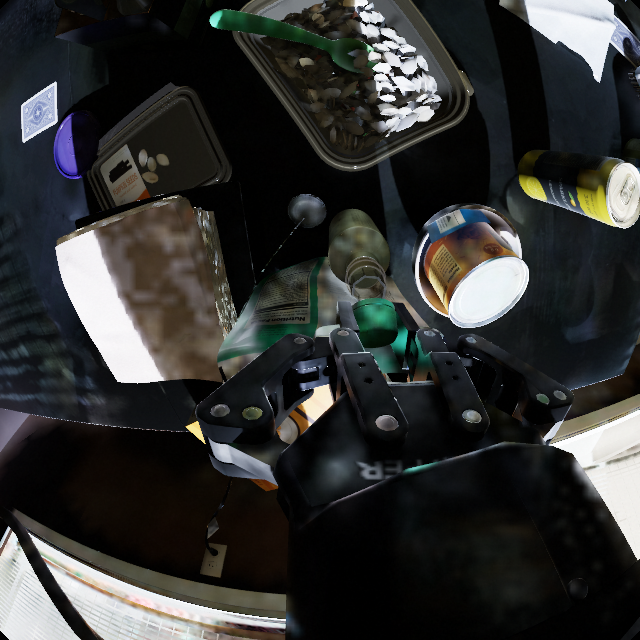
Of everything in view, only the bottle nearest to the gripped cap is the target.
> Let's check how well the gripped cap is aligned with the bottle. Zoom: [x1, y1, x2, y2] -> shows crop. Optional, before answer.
[330, 240, 450, 360]
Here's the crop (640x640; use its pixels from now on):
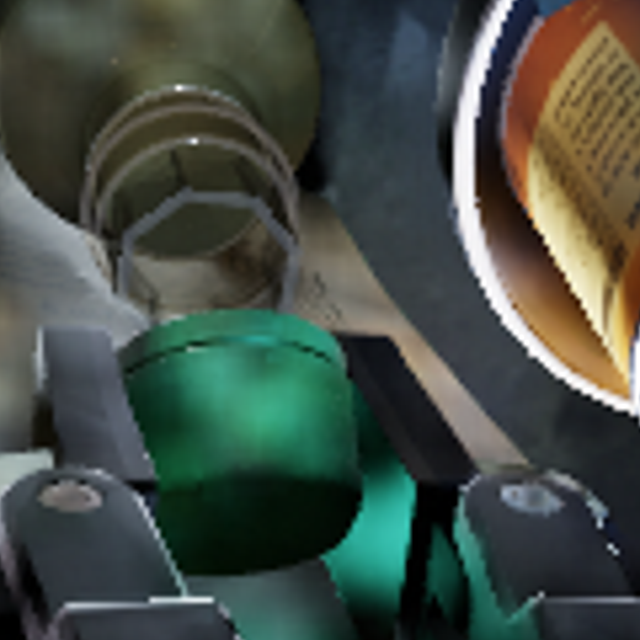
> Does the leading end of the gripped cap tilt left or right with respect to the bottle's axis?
right
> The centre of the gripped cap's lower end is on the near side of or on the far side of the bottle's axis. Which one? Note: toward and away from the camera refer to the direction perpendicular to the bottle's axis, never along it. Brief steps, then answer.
Leading end at [223, 374], bottle at [207, 276]
Gap along the axis ≈ 11.6 mm
Pushed straight on, it lands at [211, 324]
Its miss has a component of 47.6 px to the far side
Scale that way ≈ 8.38 px/mm
Offset = 47.6 / 8.38 = 5.7 mm
Answer: far side
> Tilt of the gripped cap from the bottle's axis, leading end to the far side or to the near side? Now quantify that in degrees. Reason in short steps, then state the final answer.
Leading end at [223, 374]
10 mm back along its center line: [231, 461]
If it were straight, that would be at [234, 421]
The difference has a component of 45.3 px to the far side
At about 8.78 px/mm, that's 45.3 / 8.78 = 5.2 mm
Its tail end leans asin(5.2 / 10) = 31° that way, so its leading end points to the near side
Answer: 31 deg to the near side
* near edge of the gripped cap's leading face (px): [197, 311]
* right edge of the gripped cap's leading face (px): [344, 357]
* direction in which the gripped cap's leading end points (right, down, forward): [0.00, -0.88, 0.48]
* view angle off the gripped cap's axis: 60 deg
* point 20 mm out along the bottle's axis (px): [229, 361]
